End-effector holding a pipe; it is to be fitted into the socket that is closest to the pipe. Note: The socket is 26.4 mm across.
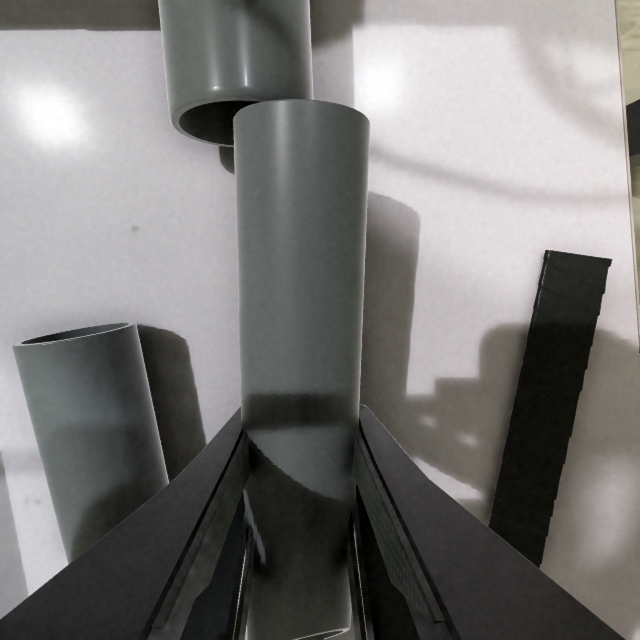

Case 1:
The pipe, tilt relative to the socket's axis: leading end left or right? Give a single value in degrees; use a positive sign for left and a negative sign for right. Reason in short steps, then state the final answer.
Leading end at (302, 123)
50 mm back along its center line: (300, 367)
If it were straight, that would be at (313, 371)
The difference has a component of 11.9 px left
At about 4.57 px/mm, that's 11.9 / 4.57 = 2.6 mm
Its rear end leans asin(2.6 / 50) = 3° that way, so its leading end points right
So: -3
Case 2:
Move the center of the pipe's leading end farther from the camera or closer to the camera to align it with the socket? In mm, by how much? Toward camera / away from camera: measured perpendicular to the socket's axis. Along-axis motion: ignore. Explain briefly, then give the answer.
Leading end at (302, 123), socket at (244, 125)
Gap along the axis ≈ 4.7 mm
Pushed straight in, it lands at (301, 97)
Its miss has a component of 28.1 px closer to the camera
Scale that way ≈ 1.85 px/mm
Offset = 28.1 / 1.85 = 15.2 mm
So: 15.2 mm farther
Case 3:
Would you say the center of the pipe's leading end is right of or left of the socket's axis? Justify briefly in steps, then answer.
Leading end at (302, 123), socket at (244, 125)
Gap along the axis ≈ 4.7 mm
Pushed straight in, it lands at (301, 97)
Its miss has a component of 58.0 px right
Scale that way ≈ 4.76 px/mm
Offset = 58.0 / 4.76 = 12.2 mm
So: right
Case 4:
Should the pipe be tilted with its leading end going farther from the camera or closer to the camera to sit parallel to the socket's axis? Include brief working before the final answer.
If it were straight, the pipe would be seen about 71° from end-on
It's seen about 74° from end-on
Its rear end leans 74 - 71 = 3° farther from the camera, so its leading end points closer to the camera
So: farther
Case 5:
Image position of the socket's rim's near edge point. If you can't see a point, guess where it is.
(237, 99)
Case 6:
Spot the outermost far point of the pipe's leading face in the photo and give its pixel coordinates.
(299, 140)
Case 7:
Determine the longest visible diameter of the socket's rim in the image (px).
124
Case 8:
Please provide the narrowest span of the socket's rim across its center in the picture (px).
44
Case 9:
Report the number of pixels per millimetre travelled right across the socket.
4.4
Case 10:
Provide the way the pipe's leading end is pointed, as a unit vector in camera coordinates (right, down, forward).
[0.02, -0.98, -0.20]
